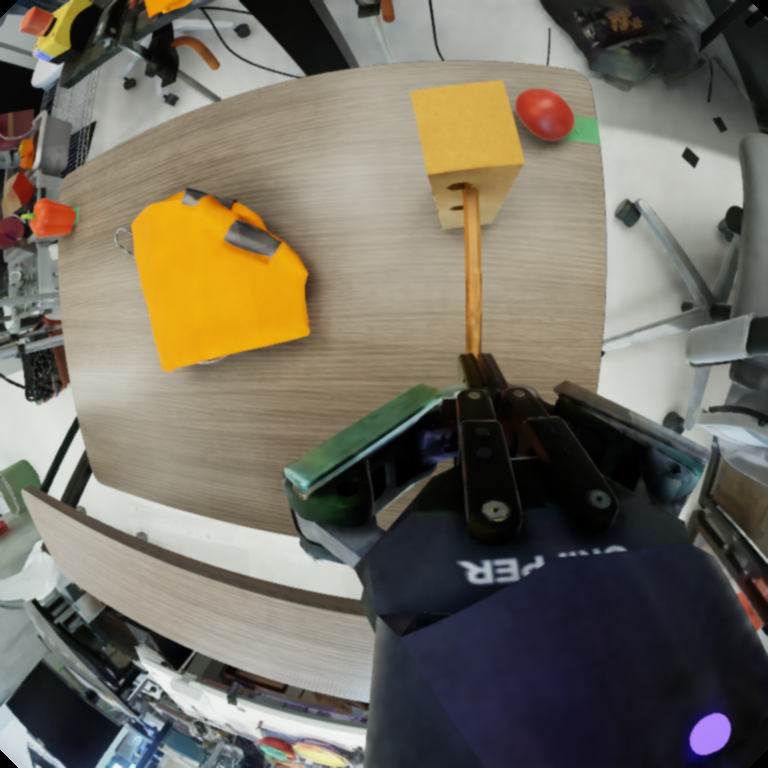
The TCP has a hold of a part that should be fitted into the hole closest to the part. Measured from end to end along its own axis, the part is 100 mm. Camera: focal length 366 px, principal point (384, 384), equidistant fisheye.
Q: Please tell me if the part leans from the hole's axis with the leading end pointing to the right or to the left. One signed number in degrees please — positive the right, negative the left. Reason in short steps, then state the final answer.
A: Leading end at (470, 188)
50 mm back along its center line: (473, 295)
If it were straight, that would be at (487, 295)
The difference has a component of 13.7 px to the left
At about 2.18 px/mm, that's 13.7 / 2.18 = 6.3 mm
Its tail end leans asin(6.3 / 50) = 7° that way, so its leading end points to the right
Final answer: 7
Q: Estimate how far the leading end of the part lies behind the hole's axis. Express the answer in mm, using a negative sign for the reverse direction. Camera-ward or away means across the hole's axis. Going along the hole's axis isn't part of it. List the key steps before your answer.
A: Leading end at (470, 188), hole at (459, 186)
Gap along the axis ≈ 0.5 mm
Pushed straight in, it lands at (470, 187)
Its miss has a component of 2.4 px away from the viewer
Scale that way ≈ 0.57 px/mm
Offset = 2.4 / 0.57 = 4.2 mm
Final answer: 4.2
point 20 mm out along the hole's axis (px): (467, 228)
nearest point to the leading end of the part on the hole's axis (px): (459, 187)
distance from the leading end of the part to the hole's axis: 6.3 mm
